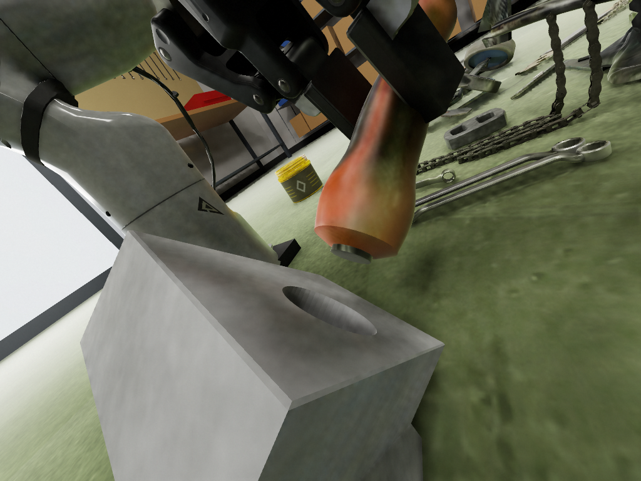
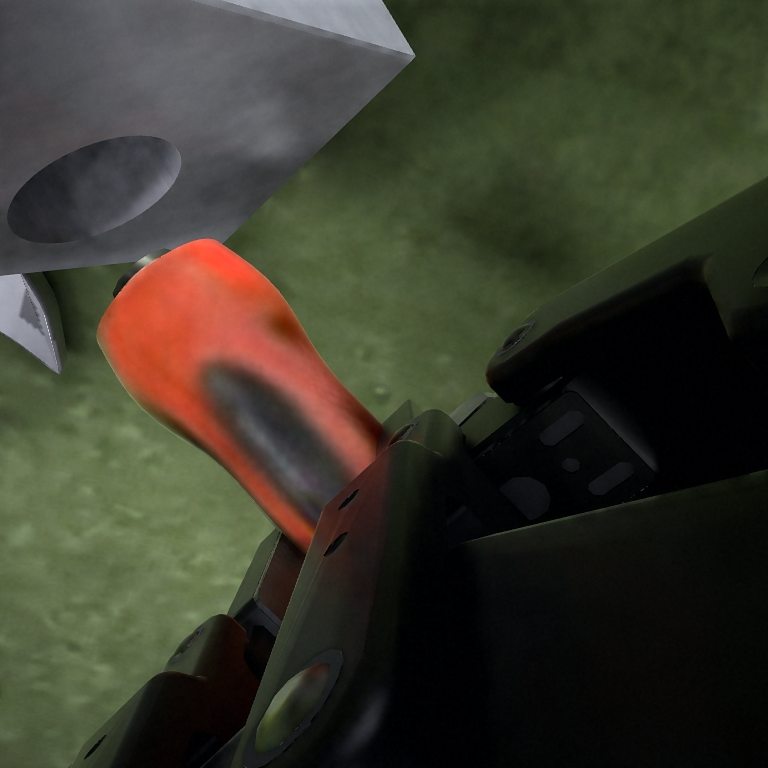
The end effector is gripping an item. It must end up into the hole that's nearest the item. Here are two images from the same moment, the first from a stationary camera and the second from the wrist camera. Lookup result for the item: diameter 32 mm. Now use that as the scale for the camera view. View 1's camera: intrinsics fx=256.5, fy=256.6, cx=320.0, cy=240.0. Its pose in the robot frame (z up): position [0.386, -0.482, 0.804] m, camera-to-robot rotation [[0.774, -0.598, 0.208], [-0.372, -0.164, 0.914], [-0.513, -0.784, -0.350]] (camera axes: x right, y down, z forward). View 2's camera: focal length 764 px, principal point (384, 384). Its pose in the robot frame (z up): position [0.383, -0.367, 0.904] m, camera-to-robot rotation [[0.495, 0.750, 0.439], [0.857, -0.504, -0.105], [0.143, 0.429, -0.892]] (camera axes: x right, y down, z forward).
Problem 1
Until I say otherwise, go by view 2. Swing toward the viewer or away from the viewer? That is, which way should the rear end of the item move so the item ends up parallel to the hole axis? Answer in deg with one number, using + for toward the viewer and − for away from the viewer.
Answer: -3

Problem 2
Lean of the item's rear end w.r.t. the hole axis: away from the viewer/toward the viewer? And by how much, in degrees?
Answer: 3 deg toward

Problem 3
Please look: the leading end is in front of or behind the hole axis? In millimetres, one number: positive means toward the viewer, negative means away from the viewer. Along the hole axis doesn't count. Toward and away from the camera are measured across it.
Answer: 0.3
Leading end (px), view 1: (350, 257)
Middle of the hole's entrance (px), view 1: (329, 308)
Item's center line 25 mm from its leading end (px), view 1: (370, 189)
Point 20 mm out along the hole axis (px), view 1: (353, 252)
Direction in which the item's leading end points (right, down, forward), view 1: [-0.31, 0.93, -0.21]
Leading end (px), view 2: (144, 276)
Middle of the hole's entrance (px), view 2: (98, 192)
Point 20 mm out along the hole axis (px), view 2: (149, 285)
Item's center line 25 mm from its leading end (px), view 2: (235, 375)
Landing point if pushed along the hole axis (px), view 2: (98, 192)
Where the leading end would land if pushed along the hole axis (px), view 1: (328, 307)

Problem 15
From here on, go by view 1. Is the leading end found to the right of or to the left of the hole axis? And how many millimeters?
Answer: 0.3 mm left
